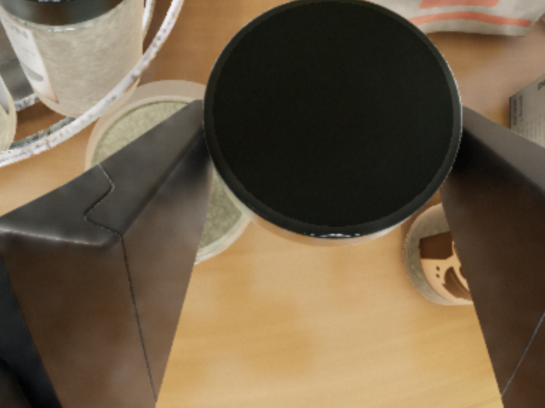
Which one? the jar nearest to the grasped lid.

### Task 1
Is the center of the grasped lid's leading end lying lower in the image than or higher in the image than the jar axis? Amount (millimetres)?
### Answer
higher, 2 mm

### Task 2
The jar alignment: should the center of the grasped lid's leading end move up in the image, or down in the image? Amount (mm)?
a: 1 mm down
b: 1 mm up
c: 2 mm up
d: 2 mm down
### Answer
d

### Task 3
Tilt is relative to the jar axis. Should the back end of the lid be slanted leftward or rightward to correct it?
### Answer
It should be slanted rightward.

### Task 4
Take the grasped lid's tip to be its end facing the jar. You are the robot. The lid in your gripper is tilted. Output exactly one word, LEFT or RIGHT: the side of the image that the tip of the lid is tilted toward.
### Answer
RIGHT

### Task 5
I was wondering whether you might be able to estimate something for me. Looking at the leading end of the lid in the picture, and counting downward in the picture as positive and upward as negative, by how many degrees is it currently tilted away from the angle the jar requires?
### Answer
+3°
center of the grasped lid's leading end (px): x=328, y=129
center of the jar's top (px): x=173, y=175
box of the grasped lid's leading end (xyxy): [209, 25, 444, 247]
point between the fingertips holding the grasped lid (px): x=314, y=127
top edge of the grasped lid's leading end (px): x=322, y=25
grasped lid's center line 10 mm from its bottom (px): x=334, y=110
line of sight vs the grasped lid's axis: 20 degrees

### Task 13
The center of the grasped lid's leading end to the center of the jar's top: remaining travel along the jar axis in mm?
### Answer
Can't tell exactly from nearly end-on: about 35 to 50 mm. A side view would help.
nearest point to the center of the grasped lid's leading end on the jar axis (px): x=186, y=134
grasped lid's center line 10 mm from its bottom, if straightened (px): x=347, y=112
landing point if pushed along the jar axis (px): x=280, y=171
